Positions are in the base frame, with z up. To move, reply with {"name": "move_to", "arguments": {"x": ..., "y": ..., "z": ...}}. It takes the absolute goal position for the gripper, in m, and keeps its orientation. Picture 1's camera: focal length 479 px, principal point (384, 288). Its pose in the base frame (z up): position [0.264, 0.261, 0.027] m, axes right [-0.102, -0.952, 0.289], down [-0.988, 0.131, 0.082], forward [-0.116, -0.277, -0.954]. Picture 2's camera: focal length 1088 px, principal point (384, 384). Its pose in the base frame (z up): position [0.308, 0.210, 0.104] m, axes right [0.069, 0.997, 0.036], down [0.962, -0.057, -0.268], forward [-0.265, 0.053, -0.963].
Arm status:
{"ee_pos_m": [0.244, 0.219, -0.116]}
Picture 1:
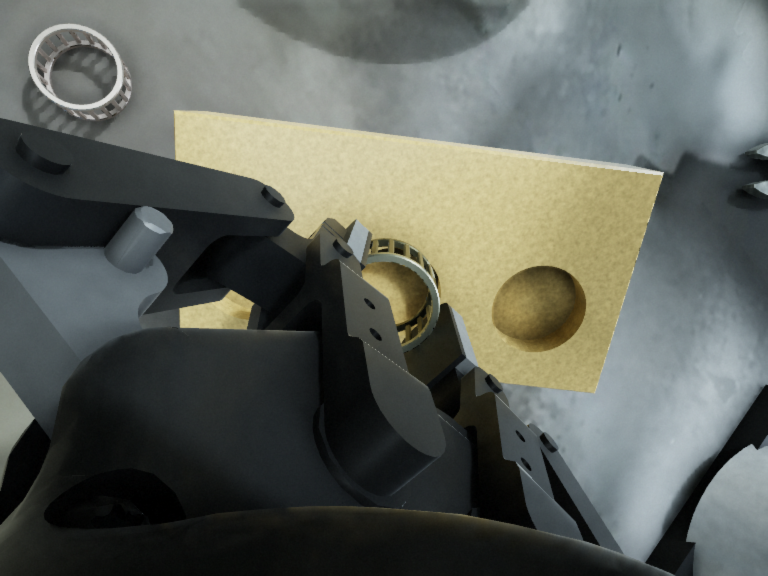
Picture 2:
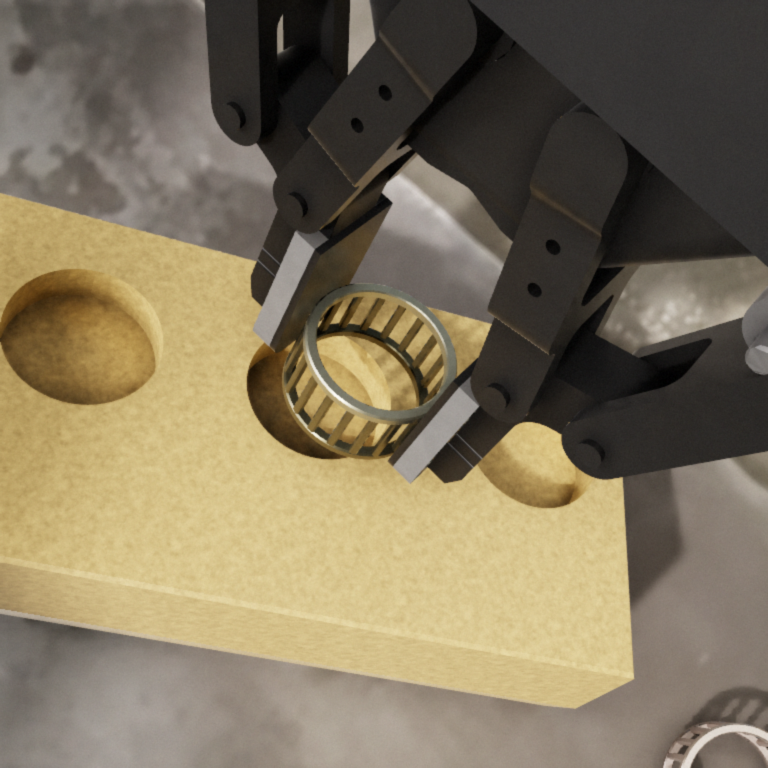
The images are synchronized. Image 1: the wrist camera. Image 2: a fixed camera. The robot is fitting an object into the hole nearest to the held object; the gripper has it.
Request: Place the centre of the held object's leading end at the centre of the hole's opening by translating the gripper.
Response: {"name": "move_to", "arguments": {"x": 0.239, "y": 0.211, "z": -0.132}}
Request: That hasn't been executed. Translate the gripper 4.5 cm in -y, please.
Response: {"name": "move_to", "arguments": {"x": 0.244, "y": 0.174, "z": -0.116}}
